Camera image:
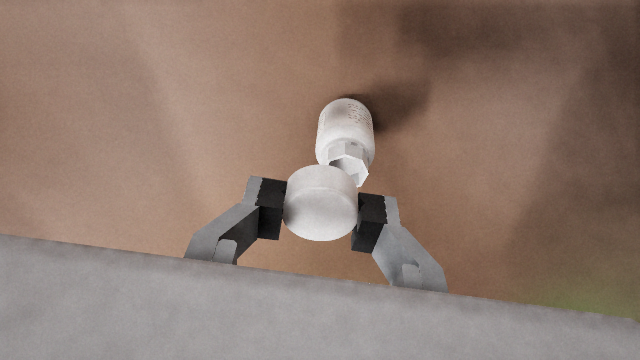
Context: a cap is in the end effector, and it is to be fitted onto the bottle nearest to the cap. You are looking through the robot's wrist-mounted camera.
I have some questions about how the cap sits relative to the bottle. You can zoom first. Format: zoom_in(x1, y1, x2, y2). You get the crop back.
zoom_in(230, 50, 420, 240)
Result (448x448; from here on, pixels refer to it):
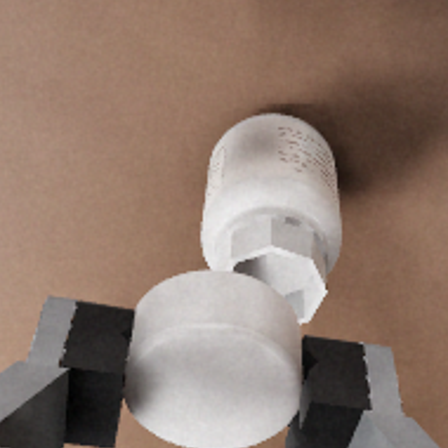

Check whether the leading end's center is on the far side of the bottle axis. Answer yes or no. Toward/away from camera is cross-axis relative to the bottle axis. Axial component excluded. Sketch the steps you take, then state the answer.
Leading end at [215, 334], bottle at [270, 291]
Gap along the axis ≈ 34.7 mm
Pushed straight on, it lands at [224, 222]
Its miss has a component of 67.0 px to the near side
Scale that way ≈ 3.79 px/mm
Offset = 67.0 / 3.79 = 17.7 mm
=> No

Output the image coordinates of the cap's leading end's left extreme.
[130, 331]

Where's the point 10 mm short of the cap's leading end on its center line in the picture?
[212, 376]

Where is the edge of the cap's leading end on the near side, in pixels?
[216, 268]

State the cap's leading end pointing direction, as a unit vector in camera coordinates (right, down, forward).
[0.05, -0.66, 0.75]

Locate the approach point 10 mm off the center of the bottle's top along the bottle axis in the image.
[270, 321]
